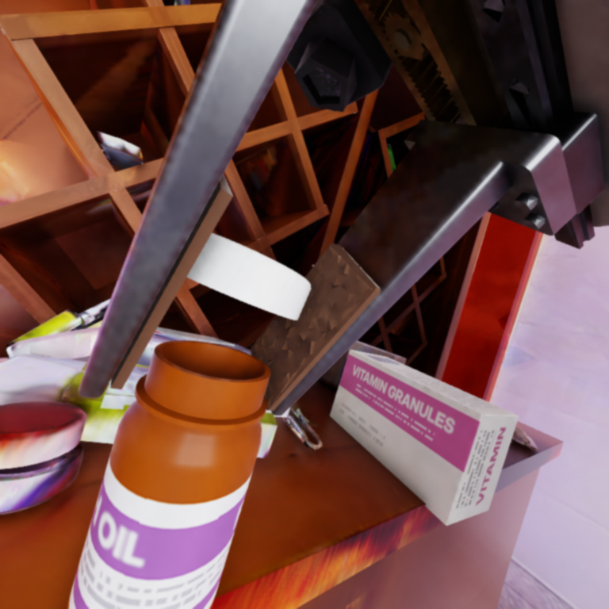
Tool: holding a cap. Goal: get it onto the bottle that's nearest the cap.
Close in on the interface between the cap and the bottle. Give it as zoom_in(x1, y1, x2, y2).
zoom_in(100, 210, 350, 460)
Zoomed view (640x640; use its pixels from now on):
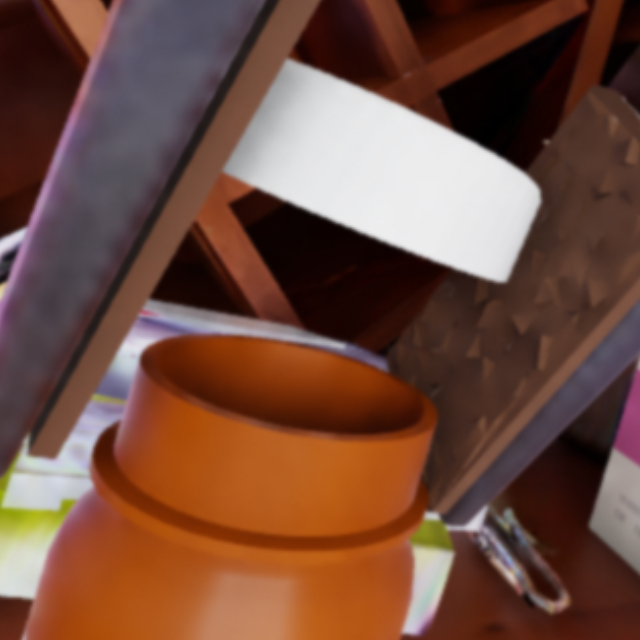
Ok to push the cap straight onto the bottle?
No. Tilt the cap's rear end 7° left, pivoting on its bottom. Then push it straight on.
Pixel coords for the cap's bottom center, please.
(349, 214)
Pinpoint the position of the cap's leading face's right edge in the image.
(502, 278)
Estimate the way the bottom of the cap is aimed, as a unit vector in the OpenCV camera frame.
[-0.40, 0.92, -0.01]
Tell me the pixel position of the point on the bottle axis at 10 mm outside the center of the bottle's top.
(325, 292)
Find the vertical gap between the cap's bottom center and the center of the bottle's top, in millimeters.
18.7 mm
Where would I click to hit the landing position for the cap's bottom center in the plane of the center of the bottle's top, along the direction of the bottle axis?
(301, 380)
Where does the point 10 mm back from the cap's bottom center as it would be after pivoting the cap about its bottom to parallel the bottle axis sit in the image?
(375, 125)
